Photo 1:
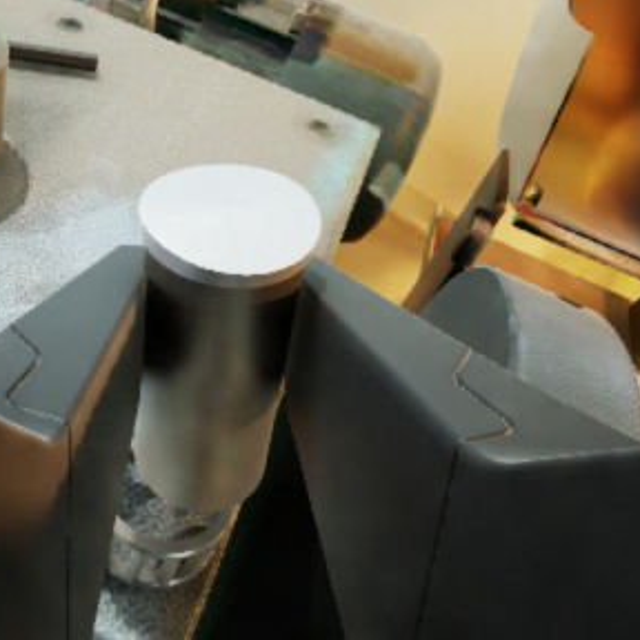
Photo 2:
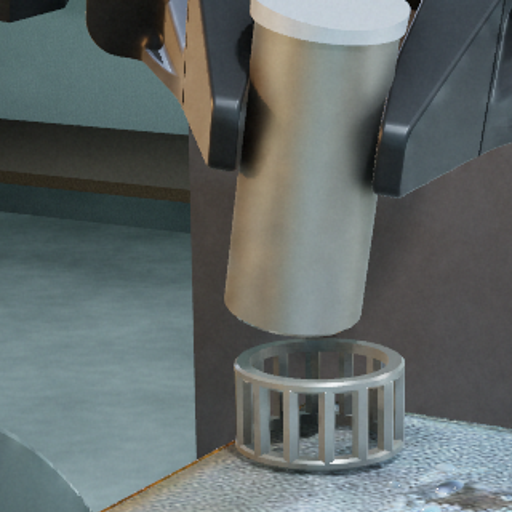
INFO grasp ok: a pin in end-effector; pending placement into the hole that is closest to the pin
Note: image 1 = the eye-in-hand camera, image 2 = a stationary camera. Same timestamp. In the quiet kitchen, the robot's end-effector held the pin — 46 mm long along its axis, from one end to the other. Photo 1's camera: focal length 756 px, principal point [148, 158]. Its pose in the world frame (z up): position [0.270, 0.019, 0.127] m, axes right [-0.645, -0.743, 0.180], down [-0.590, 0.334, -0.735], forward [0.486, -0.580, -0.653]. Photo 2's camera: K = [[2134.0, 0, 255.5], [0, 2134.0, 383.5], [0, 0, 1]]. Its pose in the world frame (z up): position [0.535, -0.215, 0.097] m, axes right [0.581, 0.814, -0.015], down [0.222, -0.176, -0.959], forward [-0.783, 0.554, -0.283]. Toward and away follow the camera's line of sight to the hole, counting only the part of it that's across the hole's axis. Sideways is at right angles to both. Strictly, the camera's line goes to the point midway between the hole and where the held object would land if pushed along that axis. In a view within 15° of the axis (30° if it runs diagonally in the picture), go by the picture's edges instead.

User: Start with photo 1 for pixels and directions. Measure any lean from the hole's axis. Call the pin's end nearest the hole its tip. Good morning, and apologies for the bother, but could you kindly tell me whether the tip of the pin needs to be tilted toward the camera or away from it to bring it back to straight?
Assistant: Away

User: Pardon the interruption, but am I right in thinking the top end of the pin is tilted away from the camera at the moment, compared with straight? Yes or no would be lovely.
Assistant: Yes

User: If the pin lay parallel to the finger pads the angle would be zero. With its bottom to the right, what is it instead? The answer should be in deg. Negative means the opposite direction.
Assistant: 0

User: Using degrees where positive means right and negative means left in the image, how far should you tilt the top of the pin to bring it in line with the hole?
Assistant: 11°

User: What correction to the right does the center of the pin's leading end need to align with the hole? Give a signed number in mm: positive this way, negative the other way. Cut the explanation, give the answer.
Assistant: -3.6

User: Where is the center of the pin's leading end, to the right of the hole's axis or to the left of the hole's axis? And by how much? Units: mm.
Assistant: right, 3.6 mm
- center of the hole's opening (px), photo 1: [164, 473]
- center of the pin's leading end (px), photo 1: [199, 453]
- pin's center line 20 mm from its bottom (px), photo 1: [210, 361]
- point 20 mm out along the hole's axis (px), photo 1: [192, 406]
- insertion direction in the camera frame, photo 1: [-0.18, 0.74, 0.65]
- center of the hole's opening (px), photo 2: [319, 360]
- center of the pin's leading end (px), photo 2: [292, 309]
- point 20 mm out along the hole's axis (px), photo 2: [318, 224]
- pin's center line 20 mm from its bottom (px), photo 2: [308, 179]
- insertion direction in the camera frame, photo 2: [0.01, 0.96, 0.28]
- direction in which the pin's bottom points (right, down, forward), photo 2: [-0.11, 0.89, 0.44]
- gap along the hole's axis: 7.5 mm
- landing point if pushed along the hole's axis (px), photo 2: [292, 359]
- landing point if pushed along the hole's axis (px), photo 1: [188, 476]

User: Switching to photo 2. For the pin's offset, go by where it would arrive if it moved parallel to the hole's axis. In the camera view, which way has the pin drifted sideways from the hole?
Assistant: To the left
